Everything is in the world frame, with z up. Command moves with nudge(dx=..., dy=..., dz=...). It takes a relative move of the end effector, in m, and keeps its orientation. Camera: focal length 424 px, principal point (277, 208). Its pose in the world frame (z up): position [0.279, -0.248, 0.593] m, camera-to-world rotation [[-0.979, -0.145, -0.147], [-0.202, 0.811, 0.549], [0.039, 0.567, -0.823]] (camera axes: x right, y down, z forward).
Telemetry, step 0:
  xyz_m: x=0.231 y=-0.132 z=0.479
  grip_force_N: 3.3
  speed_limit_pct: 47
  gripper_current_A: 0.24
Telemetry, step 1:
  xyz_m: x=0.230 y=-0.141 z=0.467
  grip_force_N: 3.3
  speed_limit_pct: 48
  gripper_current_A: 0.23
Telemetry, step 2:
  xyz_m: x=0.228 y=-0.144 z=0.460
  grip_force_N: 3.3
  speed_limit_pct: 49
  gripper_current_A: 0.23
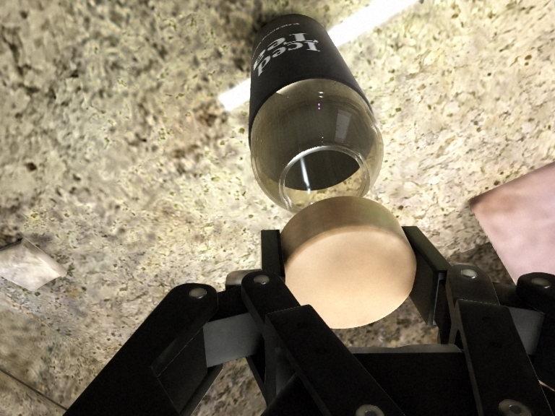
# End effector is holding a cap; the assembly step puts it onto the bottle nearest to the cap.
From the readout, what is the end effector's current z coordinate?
0.460
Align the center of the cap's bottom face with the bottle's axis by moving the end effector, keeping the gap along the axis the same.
nudge(dx=0.004, dy=-0.008, dz=0.000)
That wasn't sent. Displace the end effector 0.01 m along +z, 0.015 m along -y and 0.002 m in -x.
nudge(dx=-0.002, dy=-0.015, dz=0.010)
